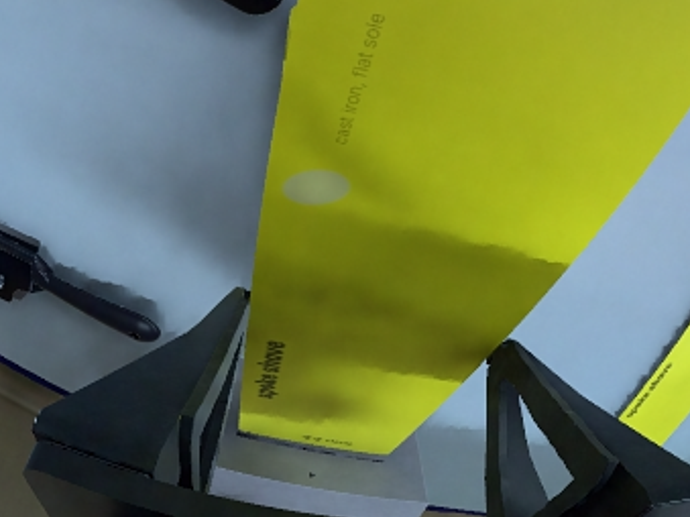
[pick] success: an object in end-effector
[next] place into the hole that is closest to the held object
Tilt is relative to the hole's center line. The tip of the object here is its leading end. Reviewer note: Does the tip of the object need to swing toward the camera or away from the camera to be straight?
The tip needs to swing 24° toward the camera.
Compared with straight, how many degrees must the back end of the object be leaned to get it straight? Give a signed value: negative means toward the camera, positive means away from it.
+24°
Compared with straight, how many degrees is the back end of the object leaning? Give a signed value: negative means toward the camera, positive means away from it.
-24°
